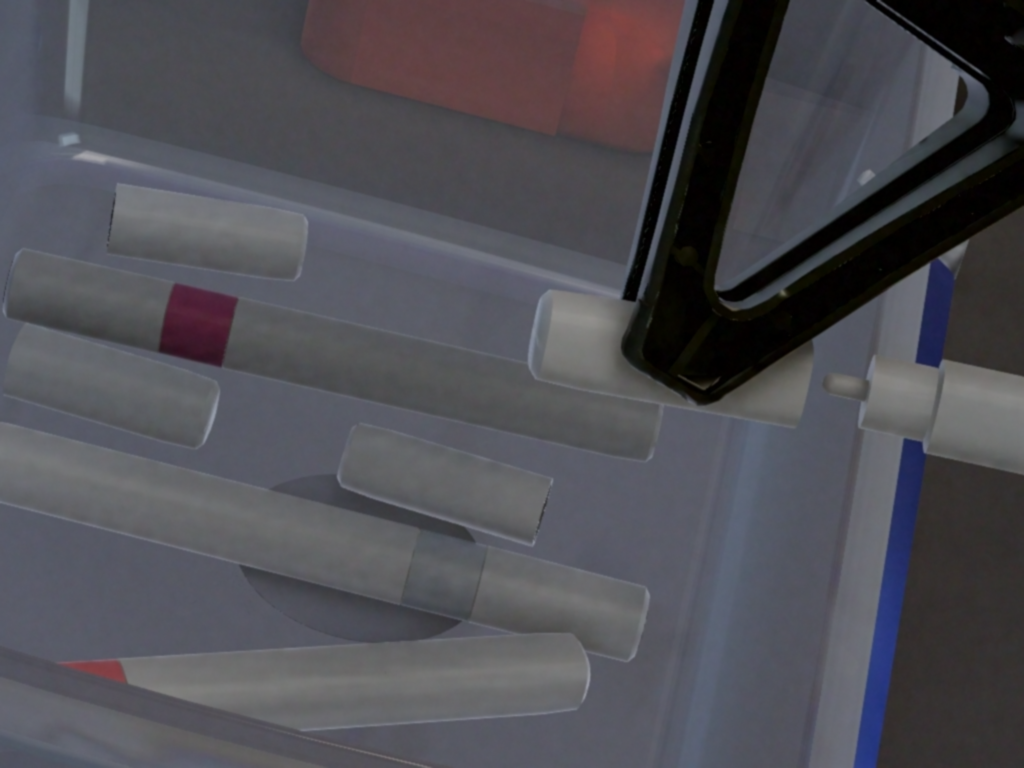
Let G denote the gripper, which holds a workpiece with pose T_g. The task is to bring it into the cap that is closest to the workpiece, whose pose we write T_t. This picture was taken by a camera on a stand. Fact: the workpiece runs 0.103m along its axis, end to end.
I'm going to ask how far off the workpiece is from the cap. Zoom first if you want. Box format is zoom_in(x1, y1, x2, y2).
zoom_in(724, 200, 1024, 500)
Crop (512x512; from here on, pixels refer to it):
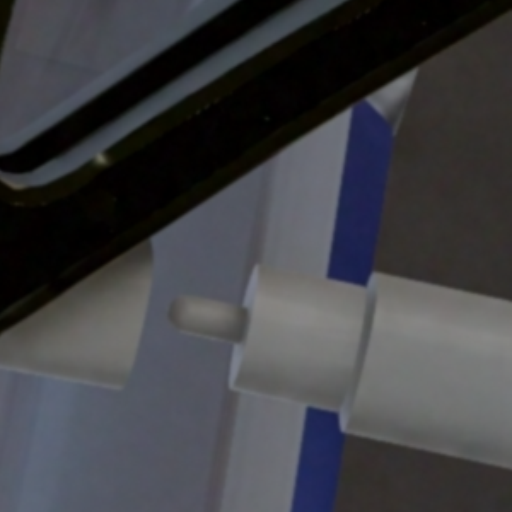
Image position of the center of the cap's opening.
(131, 308)
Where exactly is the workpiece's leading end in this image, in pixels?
(167, 309)
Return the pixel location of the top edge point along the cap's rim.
(143, 240)
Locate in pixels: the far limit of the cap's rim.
(119, 306)
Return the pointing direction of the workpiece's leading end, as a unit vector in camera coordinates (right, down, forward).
[-0.98, -0.21, 0.00]
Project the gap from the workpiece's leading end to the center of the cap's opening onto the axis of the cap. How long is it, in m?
0.0029 m
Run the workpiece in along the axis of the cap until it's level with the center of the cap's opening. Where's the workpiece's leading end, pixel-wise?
(132, 303)
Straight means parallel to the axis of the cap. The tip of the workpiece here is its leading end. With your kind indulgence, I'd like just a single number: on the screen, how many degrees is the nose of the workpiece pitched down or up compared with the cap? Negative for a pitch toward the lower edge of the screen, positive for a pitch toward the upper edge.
+2°
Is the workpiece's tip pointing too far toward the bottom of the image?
No
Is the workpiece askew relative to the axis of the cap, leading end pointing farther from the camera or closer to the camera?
Farther
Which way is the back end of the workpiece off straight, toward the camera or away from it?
Toward the camera, by 6°.
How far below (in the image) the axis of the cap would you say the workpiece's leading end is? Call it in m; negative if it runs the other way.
-0.0004
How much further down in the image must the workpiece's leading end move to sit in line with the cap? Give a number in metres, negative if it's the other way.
0.0004
